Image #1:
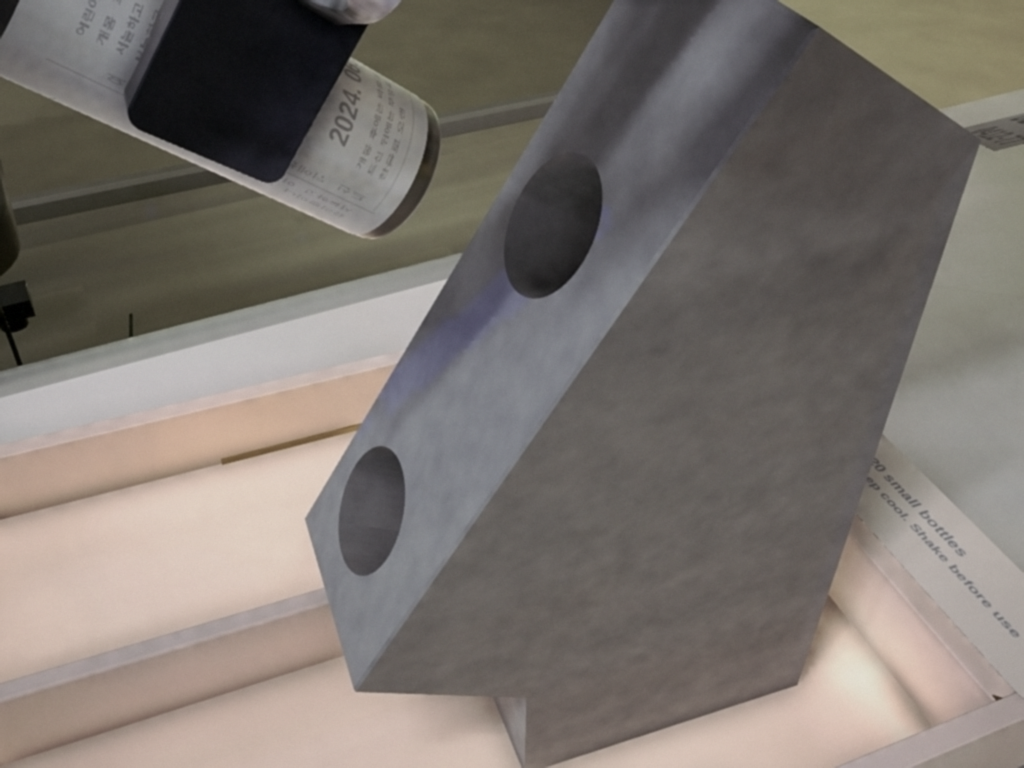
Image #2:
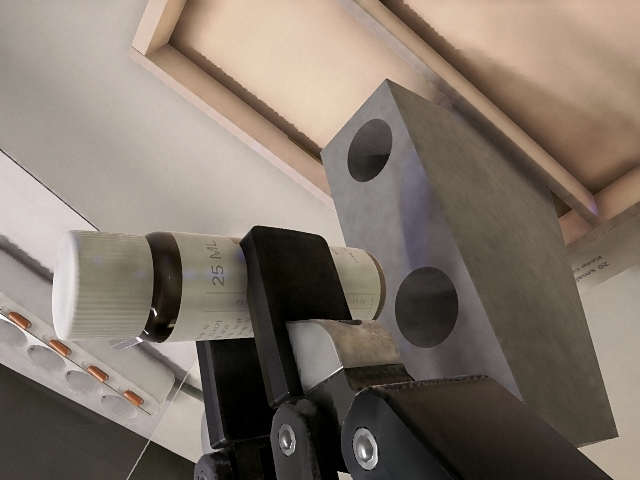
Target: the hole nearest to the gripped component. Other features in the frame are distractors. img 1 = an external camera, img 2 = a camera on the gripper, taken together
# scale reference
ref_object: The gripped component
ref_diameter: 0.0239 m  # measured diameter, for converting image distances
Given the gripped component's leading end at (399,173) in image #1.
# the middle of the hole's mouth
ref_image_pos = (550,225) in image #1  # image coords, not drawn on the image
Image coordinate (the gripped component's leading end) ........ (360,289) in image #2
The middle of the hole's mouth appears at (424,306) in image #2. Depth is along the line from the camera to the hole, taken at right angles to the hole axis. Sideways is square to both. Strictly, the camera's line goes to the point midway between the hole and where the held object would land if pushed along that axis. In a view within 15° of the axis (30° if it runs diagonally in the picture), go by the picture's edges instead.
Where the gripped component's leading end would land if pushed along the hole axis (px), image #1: (541,229)
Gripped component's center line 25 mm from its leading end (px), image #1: (261,102)
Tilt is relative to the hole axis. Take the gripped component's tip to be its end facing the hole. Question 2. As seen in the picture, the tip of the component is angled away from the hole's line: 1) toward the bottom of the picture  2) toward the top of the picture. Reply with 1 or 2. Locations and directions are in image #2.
2
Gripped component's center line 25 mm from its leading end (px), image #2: (290,288)
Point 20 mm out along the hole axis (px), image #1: (457,187)
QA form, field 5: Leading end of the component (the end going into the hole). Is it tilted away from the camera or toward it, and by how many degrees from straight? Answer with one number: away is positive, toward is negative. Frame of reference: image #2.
2°
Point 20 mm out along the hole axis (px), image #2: (381,300)
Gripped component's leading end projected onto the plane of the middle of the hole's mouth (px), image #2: (426,298)
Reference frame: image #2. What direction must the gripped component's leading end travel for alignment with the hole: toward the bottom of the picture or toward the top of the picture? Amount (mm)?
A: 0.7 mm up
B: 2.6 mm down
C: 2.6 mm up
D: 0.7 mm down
B
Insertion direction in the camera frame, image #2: [0.79, 0.17, 0.59]
